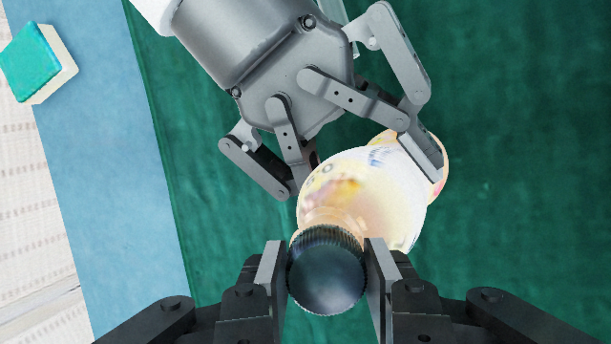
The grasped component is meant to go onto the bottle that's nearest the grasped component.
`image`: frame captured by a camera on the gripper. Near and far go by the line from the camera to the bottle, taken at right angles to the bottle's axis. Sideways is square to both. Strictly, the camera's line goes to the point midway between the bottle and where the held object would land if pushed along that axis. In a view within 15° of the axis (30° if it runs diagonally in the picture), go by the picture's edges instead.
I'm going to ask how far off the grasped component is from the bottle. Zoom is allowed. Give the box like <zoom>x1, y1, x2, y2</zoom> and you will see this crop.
<zoom>260, 180, 420, 340</zoom>
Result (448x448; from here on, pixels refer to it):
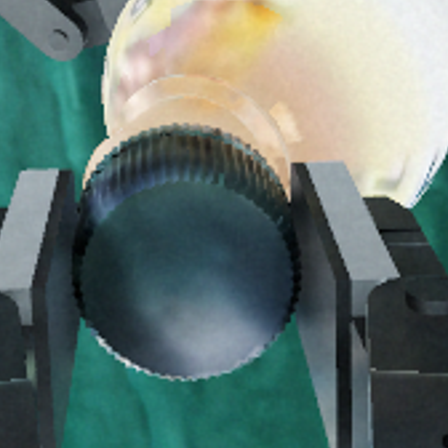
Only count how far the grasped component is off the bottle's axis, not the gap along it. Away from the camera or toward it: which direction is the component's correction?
Away from the camera.
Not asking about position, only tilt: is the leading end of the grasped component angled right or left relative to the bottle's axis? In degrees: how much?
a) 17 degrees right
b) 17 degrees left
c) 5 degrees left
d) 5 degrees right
b
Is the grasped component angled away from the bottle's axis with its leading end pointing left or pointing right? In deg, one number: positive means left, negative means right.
+17
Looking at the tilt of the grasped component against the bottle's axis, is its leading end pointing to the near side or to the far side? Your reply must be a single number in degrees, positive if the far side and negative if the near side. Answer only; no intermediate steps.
+17
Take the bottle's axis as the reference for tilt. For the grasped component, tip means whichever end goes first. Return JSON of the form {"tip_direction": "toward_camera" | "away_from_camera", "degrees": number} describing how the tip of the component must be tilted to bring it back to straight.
{"tip_direction": "toward_camera", "degrees": 17}
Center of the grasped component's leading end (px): (183, 225)
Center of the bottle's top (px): (157, 206)
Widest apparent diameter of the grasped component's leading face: 216 px
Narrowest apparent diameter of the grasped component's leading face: 200 px
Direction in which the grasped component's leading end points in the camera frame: [0.02, -0.20, 0.98]
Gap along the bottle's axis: 0.0088 m
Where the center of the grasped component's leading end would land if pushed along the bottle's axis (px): (205, 201)
